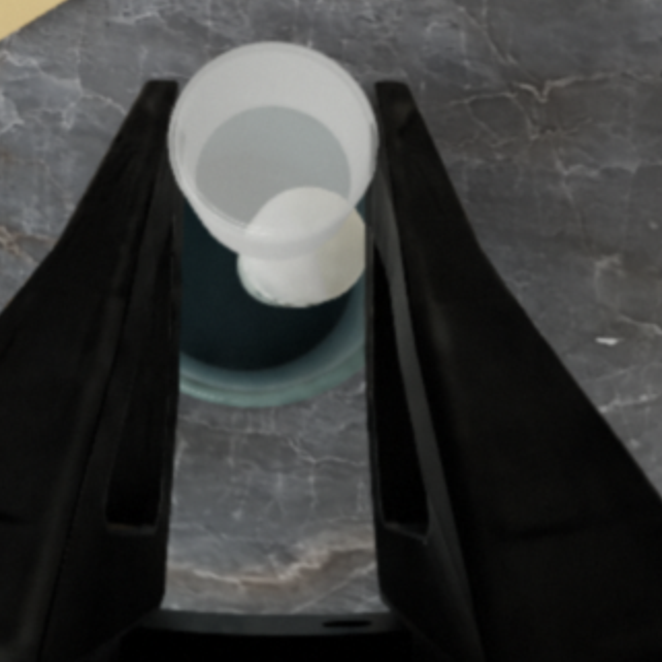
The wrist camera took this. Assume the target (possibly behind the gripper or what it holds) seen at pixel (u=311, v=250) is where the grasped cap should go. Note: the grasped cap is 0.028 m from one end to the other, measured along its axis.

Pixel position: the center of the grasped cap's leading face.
(273, 179)

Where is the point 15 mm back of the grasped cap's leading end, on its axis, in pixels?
(273, 159)

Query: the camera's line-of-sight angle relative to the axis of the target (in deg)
8

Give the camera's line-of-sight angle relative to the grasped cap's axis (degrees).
11

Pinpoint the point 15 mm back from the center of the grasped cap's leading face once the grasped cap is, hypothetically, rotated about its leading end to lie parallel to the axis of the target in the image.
(280, 160)

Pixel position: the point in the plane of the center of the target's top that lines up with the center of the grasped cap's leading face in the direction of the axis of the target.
(263, 204)

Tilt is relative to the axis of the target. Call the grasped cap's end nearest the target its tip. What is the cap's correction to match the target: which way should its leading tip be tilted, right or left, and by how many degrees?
Left, 4 degrees

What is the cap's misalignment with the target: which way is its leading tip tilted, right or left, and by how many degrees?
Right, 4 degrees

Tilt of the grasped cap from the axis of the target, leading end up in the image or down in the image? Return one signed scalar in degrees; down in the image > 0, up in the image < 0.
0

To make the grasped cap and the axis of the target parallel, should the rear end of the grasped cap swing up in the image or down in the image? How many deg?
0°

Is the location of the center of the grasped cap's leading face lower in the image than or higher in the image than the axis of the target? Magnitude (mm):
8.6 mm higher
